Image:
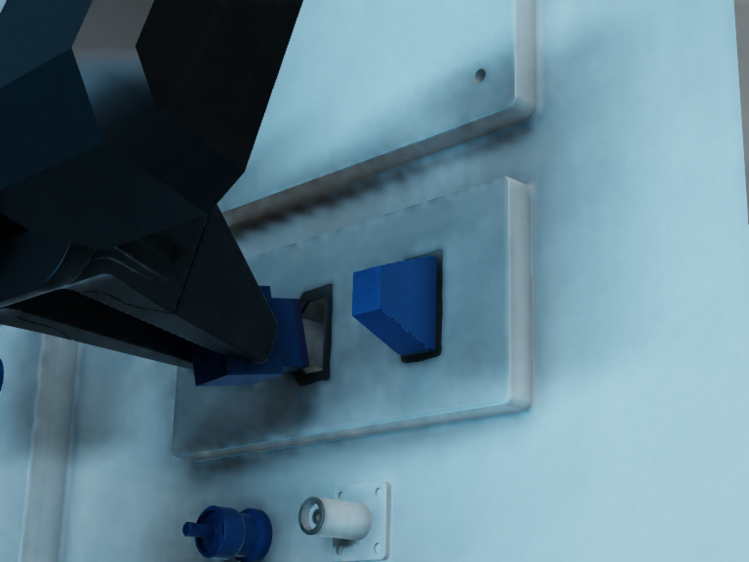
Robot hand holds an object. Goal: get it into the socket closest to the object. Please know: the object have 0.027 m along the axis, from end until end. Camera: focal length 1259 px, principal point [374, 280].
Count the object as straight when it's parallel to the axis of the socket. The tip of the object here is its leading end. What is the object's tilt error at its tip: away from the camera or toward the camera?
The tip is off by 3° away from the camera.

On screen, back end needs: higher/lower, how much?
Higher, 10°

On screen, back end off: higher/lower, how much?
Lower, 10°
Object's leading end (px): [293, 336]
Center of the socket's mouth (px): [309, 335]
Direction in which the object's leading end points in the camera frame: [0.70, 0.04, 0.71]
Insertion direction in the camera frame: [0.71, 0.22, 0.67]

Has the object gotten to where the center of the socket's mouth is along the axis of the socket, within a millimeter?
No
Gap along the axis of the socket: 4.7 mm
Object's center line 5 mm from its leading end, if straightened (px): [278, 332]
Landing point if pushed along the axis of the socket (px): [308, 340]
